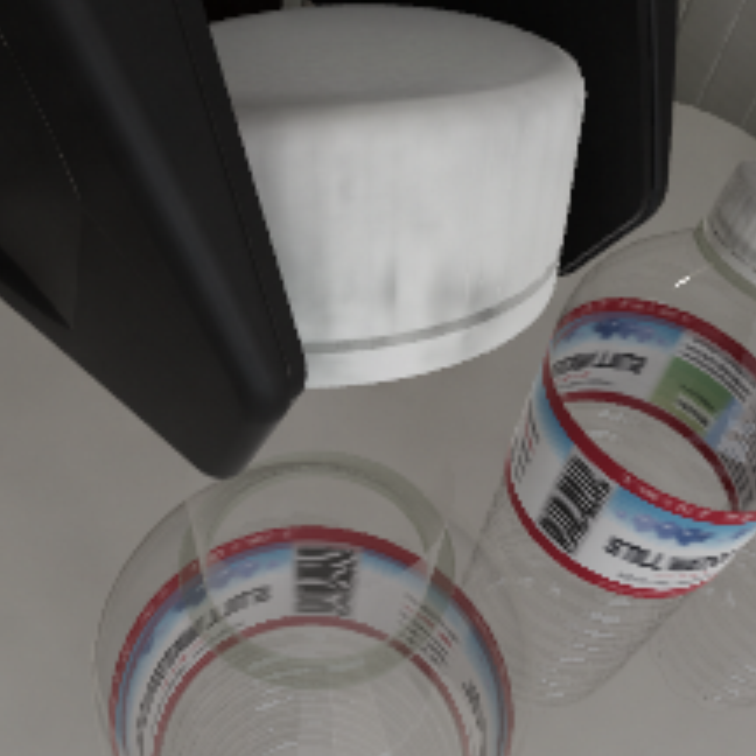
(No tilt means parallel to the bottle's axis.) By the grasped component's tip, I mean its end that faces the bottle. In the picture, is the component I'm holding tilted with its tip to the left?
No
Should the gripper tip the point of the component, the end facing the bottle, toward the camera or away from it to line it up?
Away from it
